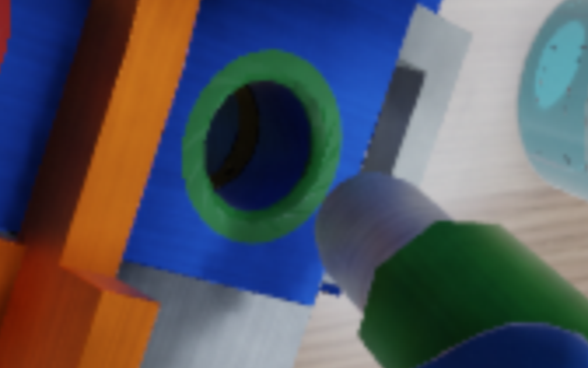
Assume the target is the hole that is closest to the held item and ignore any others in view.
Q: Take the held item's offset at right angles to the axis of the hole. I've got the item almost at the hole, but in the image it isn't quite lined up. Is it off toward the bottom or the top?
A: bottom

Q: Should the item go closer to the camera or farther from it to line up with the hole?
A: Closer

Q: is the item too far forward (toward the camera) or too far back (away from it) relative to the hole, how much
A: too far back, 10 mm

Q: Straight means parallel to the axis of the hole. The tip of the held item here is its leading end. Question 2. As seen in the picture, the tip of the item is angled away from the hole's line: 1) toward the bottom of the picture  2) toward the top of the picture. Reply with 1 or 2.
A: 2

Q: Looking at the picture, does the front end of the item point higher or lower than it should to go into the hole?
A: higher

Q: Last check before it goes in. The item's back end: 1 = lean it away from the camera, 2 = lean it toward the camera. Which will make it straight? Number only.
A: 1

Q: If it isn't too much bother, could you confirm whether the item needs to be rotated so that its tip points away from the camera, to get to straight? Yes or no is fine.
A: No
